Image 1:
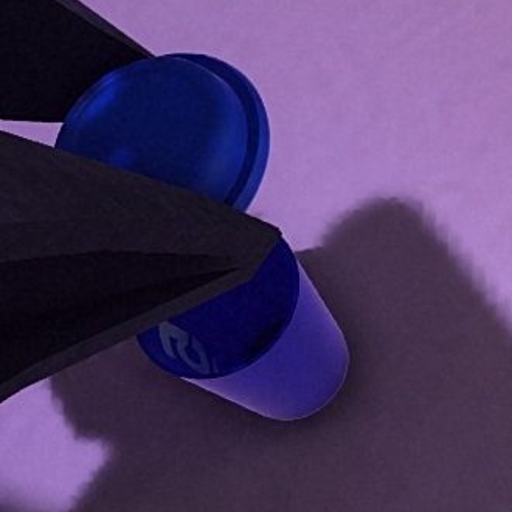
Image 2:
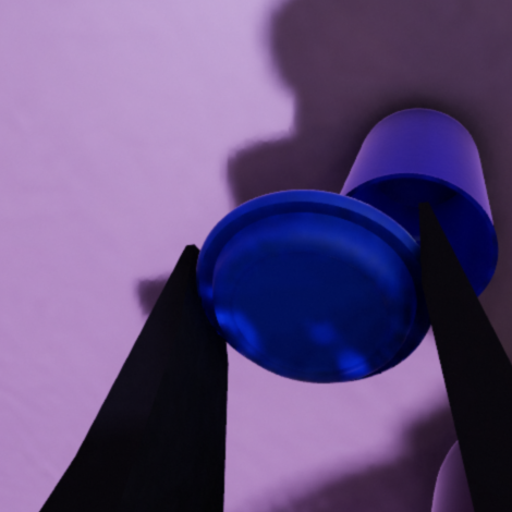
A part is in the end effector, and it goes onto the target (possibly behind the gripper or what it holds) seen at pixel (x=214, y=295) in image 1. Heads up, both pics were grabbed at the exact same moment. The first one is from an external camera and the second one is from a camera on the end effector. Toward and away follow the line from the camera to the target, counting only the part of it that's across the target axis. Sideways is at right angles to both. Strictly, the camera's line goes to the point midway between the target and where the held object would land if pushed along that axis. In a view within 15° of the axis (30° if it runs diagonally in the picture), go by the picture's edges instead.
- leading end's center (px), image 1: (163,166)
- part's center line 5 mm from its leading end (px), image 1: (143,148)
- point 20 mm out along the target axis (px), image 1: (150,238)
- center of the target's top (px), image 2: (409,250)
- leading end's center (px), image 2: (315,286)
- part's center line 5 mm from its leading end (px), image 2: (310,306)
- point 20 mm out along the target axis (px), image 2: (401,319)
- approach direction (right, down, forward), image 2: [0.15, -0.49, 0.86]
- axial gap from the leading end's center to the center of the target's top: 17.5 mm
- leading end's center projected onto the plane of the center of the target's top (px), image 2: (330,229)
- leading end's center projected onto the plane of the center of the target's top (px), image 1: (216,222)

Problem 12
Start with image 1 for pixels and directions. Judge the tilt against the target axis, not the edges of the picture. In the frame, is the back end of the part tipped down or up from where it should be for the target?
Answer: down

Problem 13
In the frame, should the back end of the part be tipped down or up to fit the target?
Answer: up

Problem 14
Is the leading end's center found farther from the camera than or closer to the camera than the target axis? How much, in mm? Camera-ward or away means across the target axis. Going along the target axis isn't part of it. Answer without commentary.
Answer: farther, 10.9 mm

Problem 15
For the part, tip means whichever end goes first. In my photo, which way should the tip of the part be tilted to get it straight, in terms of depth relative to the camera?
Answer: Away from the camera

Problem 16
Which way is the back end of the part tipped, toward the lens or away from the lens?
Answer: Away from the lens

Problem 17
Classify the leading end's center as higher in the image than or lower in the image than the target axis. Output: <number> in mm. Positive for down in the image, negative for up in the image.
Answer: -9.2

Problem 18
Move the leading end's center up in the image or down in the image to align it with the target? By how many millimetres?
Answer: down, 9.2 mm
